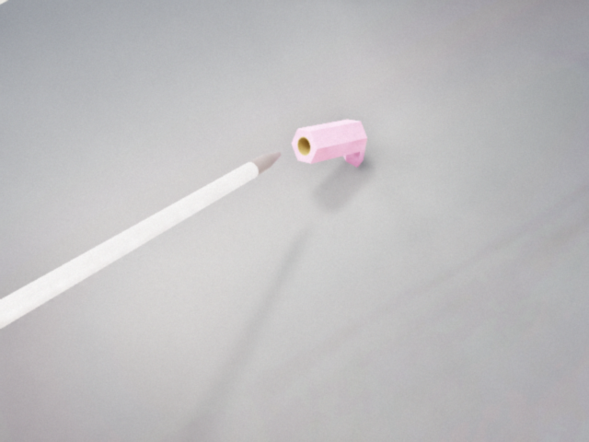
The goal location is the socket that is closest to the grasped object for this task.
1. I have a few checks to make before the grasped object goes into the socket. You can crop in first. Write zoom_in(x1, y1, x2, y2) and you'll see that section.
zoom_in(160, 80, 330, 250)
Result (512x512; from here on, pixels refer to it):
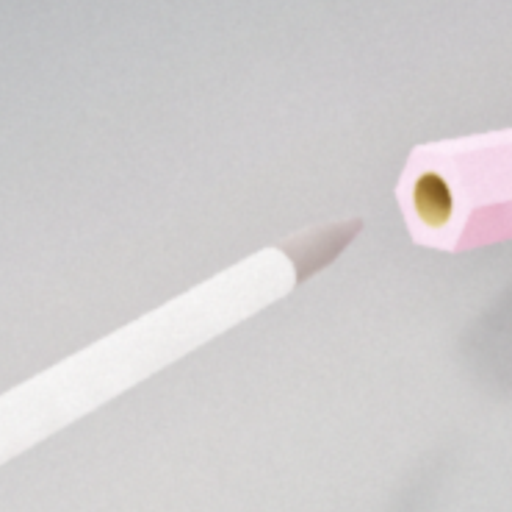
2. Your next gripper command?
Tilt the grasped object's tail end 11° toward the top of the picture and 9° away from the viewer, pivoting on its leading end. Shift the grasped object 0.6 mm toward the top of the picture and 1.6 mm away from the viewer. Then push it straight in.
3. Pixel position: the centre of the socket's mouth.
(432, 199)
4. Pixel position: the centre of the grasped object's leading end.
(360, 222)
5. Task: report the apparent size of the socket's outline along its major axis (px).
53 px
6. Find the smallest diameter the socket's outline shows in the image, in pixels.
35 px
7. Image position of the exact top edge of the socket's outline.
(427, 173)
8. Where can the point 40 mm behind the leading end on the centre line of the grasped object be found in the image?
(74, 387)
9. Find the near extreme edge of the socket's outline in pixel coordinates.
(450, 195)
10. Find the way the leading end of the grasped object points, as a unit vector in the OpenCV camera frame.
[0.56, -0.42, 0.72]
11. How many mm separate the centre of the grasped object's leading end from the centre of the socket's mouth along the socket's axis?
11.5 mm
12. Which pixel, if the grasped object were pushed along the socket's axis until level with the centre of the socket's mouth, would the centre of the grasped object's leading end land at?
(444, 203)
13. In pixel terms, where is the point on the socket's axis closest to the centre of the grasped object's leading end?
(348, 217)
